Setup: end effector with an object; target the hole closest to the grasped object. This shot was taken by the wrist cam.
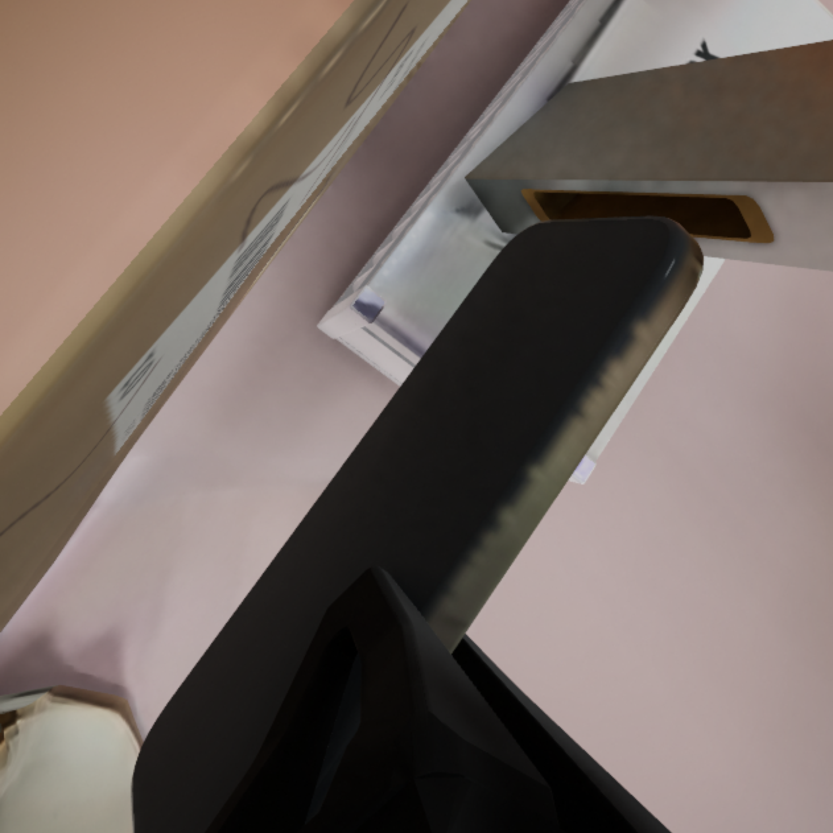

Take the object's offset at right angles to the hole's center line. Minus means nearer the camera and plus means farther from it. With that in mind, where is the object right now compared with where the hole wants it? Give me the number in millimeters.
-6.7 mm

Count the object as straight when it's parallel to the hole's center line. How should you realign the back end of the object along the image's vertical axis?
Tilt it up

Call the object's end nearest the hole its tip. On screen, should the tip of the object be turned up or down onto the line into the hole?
down

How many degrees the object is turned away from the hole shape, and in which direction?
6° counterclockwise

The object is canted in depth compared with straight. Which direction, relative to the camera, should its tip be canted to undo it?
Away from the camera

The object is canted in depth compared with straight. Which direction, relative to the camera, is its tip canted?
Toward the camera
